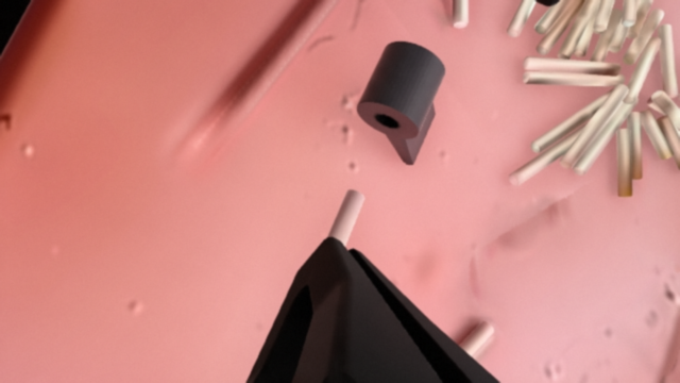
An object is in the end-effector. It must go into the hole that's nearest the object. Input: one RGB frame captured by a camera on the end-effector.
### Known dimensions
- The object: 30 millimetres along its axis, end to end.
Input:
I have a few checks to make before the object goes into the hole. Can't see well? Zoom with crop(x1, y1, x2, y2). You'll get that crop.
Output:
crop(250, 0, 520, 270)
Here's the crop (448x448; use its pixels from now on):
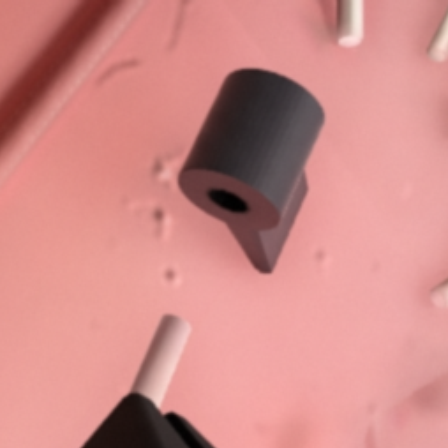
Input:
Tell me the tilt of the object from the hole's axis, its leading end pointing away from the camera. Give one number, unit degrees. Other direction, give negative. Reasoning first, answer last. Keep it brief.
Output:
Leading end at (177, 320)
10 mm back along its center line: (152, 378)
If it were straight, that would be at (150, 378)
The difference has a component of 0.4 px towards the camera
At about 1.22 px/mm, that's 0.4 / 1.22 = 0.3 mm
Its back end leans asin(0.3 / 10) = 2° that way, so its leading end points away from the camera
Final answer: 2
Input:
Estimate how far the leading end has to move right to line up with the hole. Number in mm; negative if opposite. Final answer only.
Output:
-0.6
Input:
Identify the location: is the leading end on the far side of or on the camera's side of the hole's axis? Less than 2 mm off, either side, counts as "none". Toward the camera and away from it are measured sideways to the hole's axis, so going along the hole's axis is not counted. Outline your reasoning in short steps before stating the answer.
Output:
Leading end at (177, 320), hole at (228, 201)
Gap along the axis ≈ 28.2 mm
Pushed straight in, it lands at (247, 167)
Its miss has a component of 38.2 px towards the camera
Scale that way ≈ 2.46 px/mm
Offset = 38.2 / 2.46 = 15.5 mm
Final answer: Camera's side
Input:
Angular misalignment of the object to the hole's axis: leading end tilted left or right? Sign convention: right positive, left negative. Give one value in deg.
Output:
-2
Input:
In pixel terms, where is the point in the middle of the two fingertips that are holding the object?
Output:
(132, 433)
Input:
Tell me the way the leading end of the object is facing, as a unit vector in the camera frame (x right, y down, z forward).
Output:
[0.38, -0.88, 0.28]
